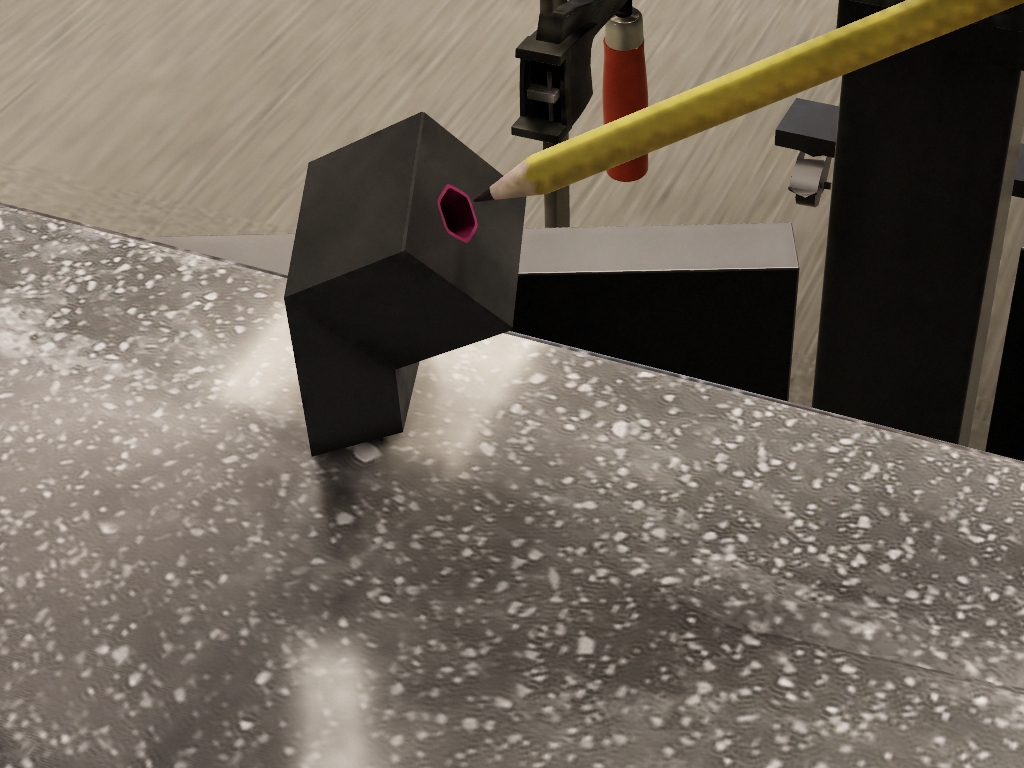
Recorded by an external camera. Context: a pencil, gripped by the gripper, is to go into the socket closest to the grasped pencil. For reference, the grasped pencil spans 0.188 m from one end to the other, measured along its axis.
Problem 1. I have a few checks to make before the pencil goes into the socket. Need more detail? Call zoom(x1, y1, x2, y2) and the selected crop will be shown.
zoom(400, 100, 650, 350)
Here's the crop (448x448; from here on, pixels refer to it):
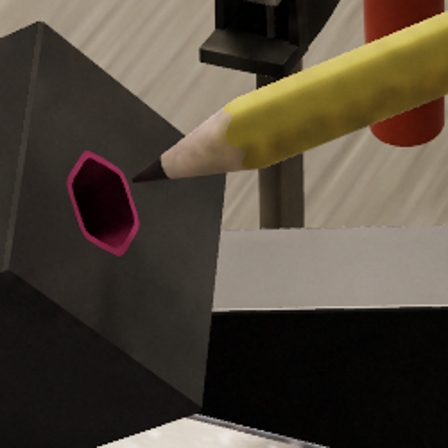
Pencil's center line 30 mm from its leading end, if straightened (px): (378, 82)
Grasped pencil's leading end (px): (132, 180)
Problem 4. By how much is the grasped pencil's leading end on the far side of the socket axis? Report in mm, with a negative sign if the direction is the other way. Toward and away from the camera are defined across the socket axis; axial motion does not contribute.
2.2
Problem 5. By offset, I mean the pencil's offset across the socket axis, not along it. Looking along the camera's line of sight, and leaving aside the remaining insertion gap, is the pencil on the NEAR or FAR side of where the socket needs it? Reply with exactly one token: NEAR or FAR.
FAR
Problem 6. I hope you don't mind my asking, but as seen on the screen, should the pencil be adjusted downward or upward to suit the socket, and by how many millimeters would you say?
Downward, 1.0 mm
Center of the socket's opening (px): (103, 203)
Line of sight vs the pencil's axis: 69°
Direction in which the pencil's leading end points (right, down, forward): [-0.87, 0.31, 0.38]
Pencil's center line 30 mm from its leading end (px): (405, 69)
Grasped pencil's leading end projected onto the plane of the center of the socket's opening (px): (111, 189)
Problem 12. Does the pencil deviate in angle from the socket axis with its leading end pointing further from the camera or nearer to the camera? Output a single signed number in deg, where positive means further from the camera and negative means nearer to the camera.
-14
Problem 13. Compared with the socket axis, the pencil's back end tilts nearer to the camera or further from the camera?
Further
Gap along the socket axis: 2.7 mm
